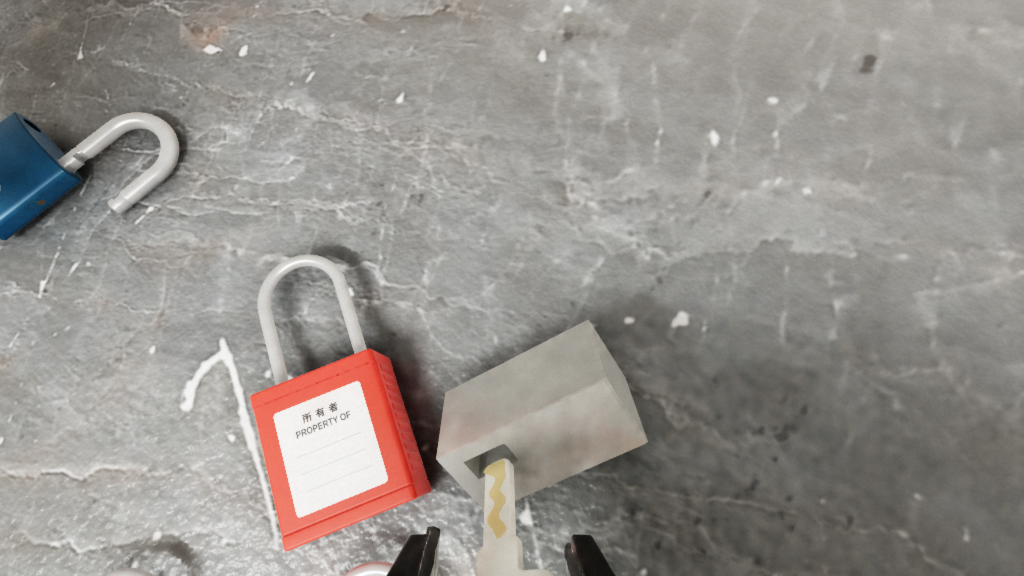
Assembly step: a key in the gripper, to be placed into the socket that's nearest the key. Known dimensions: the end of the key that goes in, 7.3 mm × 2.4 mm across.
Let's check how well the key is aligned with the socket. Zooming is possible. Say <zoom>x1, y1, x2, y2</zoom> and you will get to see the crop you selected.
<zoom>450, 386, 640, 576</zoom>
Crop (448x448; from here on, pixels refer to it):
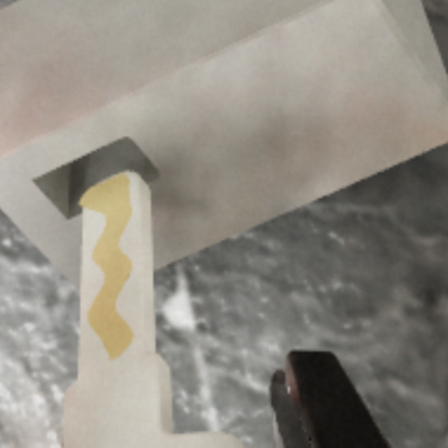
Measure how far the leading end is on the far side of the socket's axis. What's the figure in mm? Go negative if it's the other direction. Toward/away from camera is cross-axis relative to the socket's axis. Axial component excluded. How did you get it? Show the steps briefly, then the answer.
Leading end at x=114, y=183, socket at x=97, y=178
Gap along the axis ≈ 1.3 mm
Pushed straight in, it lands at x=114, y=173
Its miss has a component of 4.7 px closer to the camera
Scale that way ≈ 6.91 px/mm
Offset = 4.7 / 6.91 = 0.7 mm
Final answer: -0.7
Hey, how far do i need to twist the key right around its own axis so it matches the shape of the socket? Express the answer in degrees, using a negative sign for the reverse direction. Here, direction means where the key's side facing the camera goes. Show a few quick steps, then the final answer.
Across its leading end, its midline runs from x=86, y=196 to x=143, y=170
Matched to the socket, that would run from x=86, y=196 to x=143, y=169
So it's rolled about 1° right
Final answer: -1
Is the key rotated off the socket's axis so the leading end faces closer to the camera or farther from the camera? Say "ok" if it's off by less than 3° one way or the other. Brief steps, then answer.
If it were straight, the key would be seen about 47° from end-on
It's seen about 45° from end-on
Its back end leans 47 - 45 = 2° closer to the camera, so its leading end points farther from the camera
Final answer: ok
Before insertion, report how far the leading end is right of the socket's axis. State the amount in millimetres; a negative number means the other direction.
1.8
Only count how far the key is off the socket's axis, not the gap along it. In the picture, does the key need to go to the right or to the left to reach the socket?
It needs to go to the left.
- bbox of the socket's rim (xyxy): [31, 134, 163, 220]
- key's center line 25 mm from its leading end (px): x=114, y=401
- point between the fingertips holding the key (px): x=121, y=415
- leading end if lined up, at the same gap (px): x=97, y=187
